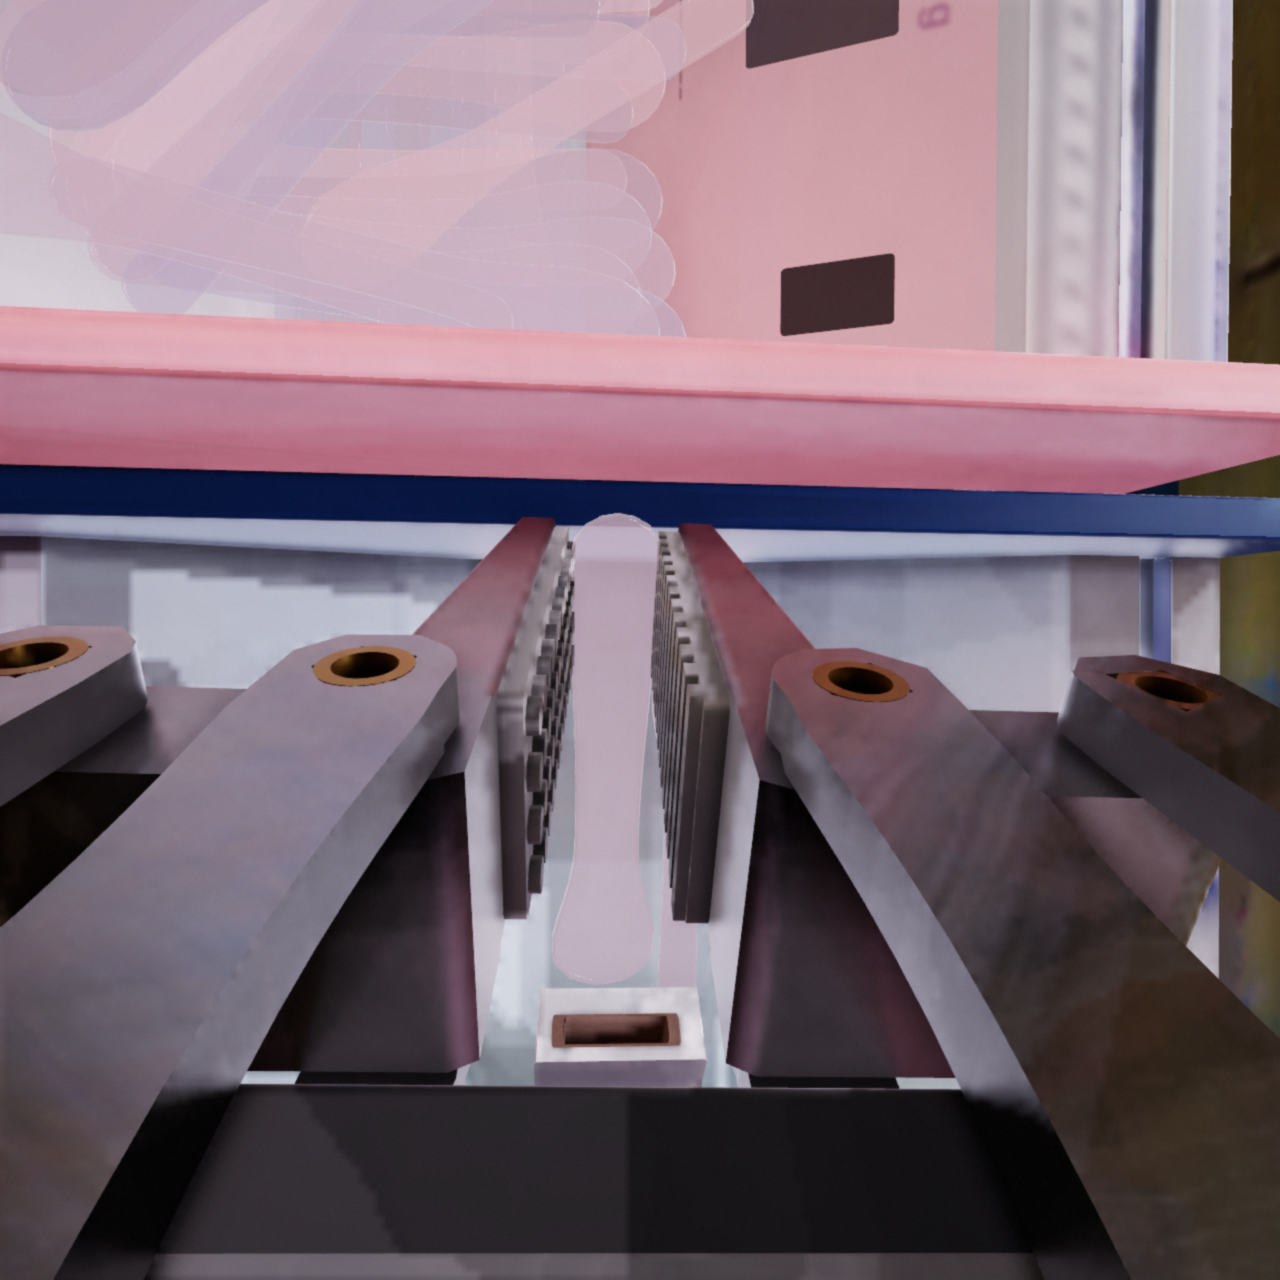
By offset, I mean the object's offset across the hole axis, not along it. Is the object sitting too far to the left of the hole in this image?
Yes

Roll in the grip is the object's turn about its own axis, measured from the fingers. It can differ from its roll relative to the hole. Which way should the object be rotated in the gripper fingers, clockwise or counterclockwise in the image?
Clockwise

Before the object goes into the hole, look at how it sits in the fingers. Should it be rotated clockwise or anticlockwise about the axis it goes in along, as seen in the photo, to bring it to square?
It should be rotated clockwise.

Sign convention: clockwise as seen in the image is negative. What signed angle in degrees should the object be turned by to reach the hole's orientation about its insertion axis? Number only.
-2

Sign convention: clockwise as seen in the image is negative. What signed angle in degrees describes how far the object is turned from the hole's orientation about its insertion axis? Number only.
2

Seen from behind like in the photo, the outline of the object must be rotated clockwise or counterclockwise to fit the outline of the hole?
clockwise

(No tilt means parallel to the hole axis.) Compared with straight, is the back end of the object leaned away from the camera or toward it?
Toward the camera

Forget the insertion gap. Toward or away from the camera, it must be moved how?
Away from the camera

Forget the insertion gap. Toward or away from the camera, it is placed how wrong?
Too much toward the camera
